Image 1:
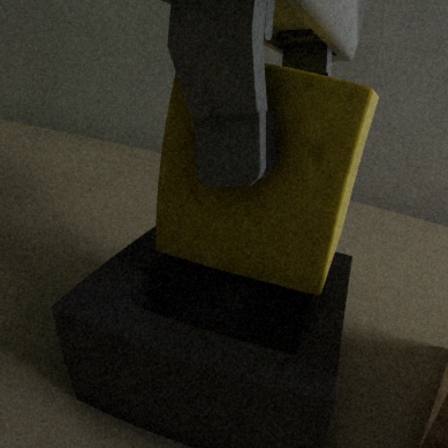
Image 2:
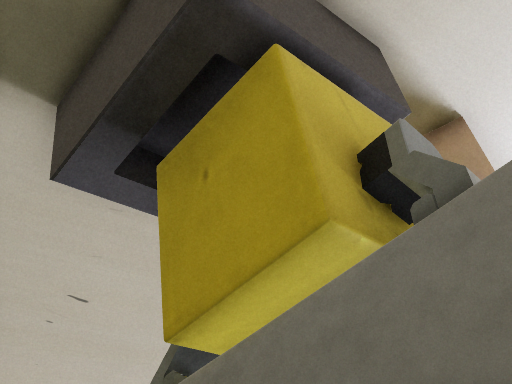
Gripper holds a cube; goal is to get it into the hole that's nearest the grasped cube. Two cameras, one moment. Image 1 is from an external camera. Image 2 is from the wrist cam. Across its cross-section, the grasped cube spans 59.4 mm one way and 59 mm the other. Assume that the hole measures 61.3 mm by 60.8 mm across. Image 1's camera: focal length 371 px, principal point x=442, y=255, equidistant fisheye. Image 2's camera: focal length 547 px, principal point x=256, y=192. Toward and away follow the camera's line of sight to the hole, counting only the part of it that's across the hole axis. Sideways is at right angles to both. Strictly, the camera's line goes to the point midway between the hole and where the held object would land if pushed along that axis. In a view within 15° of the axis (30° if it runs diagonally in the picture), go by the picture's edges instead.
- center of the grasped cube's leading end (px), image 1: x=259, y=241
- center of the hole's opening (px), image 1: x=229, y=279
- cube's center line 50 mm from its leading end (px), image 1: x=285, y=109
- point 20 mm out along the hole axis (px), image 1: x=235, y=227
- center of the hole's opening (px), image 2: x=233, y=152
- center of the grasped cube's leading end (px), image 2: x=279, y=147
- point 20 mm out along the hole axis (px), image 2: x=241, y=195
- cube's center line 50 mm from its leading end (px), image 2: x=311, y=273
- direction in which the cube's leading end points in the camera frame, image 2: [-0.15, -0.75, 0.65]
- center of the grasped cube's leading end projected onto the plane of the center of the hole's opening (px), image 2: x=274, y=128
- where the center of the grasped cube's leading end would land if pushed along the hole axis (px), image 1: x=256, y=263
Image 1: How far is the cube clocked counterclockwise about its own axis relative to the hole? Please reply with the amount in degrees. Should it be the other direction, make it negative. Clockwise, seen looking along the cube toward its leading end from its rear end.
-1
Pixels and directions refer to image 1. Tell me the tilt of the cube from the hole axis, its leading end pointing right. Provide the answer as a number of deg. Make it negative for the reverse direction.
1
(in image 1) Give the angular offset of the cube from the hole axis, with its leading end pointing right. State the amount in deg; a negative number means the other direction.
1
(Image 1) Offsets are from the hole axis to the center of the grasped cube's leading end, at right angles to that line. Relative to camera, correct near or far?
Near
